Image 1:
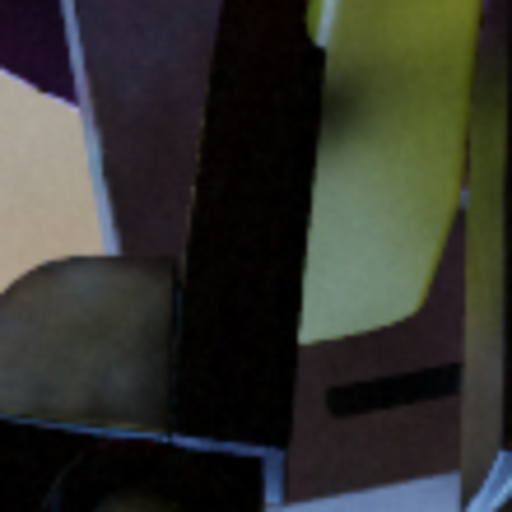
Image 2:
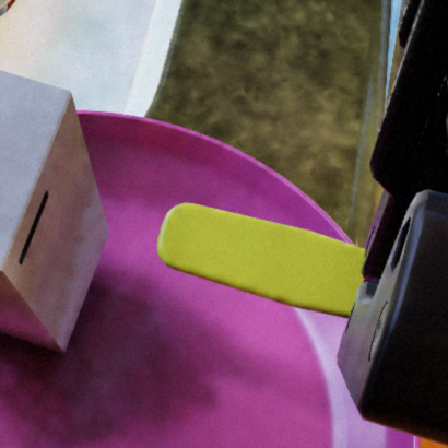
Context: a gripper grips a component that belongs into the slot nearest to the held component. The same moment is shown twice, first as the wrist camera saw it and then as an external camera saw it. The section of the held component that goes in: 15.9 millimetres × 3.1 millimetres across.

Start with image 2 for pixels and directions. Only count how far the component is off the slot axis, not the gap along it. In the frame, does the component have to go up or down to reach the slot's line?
It has to go down in the frame.
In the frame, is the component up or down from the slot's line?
It's up from the line in the frame.
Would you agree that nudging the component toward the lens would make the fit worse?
No
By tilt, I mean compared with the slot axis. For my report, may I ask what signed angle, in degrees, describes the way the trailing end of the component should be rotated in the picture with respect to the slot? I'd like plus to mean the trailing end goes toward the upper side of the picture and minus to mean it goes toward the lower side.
-2°
